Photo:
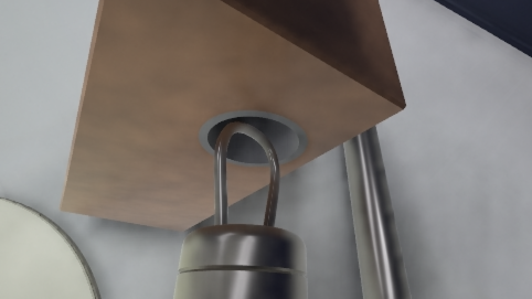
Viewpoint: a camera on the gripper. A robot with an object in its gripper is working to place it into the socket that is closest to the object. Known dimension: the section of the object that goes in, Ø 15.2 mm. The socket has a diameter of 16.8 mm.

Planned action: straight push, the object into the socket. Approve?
No. Shift the object 8.4 mm away from the viewer. Then push it straight in.
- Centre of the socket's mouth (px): (253, 143)
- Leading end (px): (252, 127)
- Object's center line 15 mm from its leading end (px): (246, 224)
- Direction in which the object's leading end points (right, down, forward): [0.02, -0.86, 0.50]
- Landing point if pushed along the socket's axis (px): (253, 116)
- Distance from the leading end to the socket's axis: 8.4 mm
